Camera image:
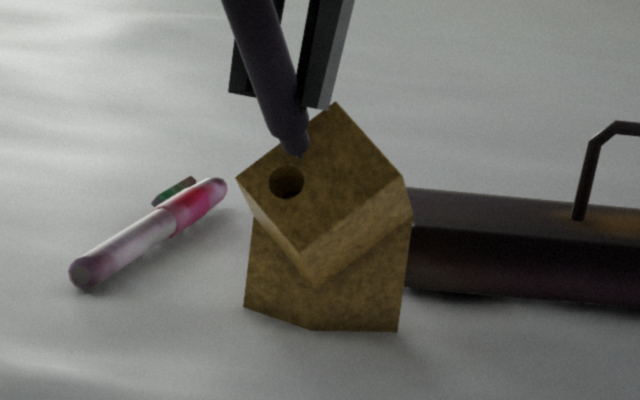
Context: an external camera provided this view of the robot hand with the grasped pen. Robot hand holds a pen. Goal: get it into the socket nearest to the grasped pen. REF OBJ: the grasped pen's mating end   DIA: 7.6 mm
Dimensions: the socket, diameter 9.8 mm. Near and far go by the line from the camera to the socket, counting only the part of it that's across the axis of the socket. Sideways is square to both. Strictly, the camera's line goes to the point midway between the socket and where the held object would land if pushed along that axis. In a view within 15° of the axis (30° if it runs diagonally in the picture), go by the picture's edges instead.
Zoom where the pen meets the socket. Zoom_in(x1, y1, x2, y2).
zoom_in(250, 100, 370, 220)
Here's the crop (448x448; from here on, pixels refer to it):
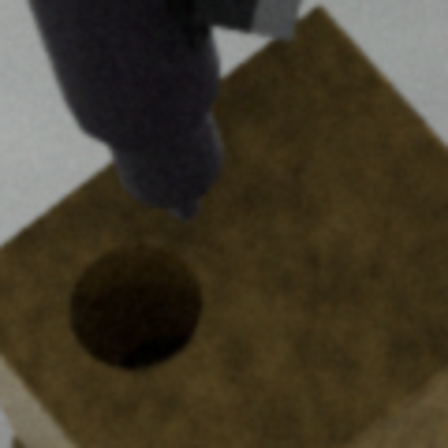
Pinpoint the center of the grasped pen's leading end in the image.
(188, 212)
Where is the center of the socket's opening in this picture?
(135, 306)
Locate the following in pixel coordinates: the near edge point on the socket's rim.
(159, 363)
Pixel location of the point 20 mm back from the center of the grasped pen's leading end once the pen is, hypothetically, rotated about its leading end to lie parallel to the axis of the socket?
(140, 92)
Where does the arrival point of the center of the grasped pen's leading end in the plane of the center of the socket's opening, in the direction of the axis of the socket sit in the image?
(203, 250)
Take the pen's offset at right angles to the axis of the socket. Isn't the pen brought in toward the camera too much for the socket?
No
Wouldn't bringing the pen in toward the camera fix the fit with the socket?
Yes
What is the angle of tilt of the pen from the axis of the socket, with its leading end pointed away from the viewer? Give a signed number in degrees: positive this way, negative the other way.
-1
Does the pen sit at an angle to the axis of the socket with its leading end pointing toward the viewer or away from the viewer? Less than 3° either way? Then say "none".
none
